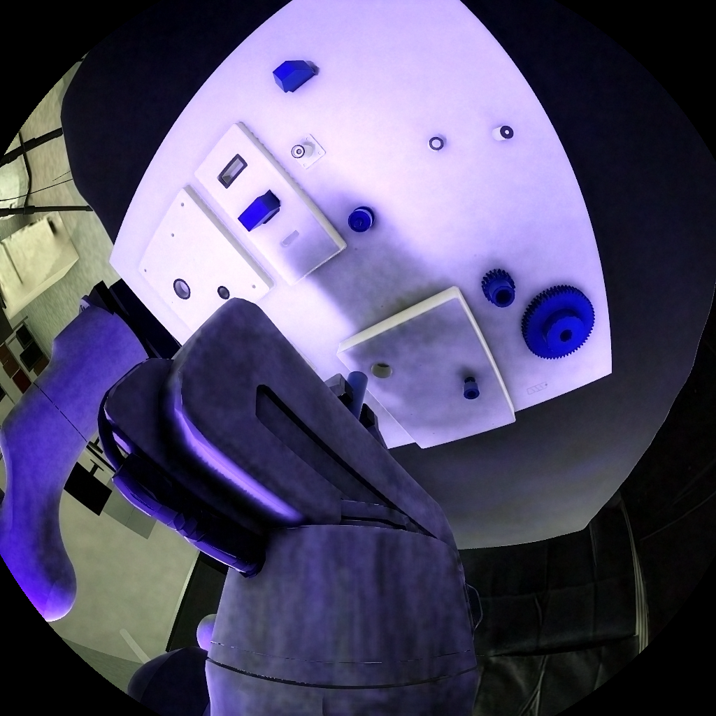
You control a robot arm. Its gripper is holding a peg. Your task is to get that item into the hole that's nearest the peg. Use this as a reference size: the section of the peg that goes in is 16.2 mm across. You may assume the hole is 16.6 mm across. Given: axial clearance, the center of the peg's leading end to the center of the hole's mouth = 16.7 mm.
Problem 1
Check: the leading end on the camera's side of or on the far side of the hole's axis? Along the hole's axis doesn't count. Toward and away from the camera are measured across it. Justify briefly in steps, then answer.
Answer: Leading end at (357, 379), hole at (381, 370)
Gap along the axis ≈ 16.7 mm
Pushed straight in, it lands at (361, 364)
Its miss has a component of 1.6 px towards the camera
Scale that way ≈ 0.91 px/mm
Offset = 1.6 / 0.91 = 1.8 mm
Final answer: camera's side
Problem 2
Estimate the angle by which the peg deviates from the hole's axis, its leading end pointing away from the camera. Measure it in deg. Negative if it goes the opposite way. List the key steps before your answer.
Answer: If it were straight, the peg would be seen about 46° from end-on
It's seen about 40° from end-on
Its back end leans 46 - 40 = 6° towards the camera, so its leading end points away from the camera
Final answer: +6
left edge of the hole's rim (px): (371, 368)
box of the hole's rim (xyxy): [371, 362, 391, 378]
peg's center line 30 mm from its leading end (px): (349, 406)
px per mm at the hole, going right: 1.2
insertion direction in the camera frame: [0.18, -0.64, 0.75]
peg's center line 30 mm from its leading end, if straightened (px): (349, 409)
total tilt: 6 degrees
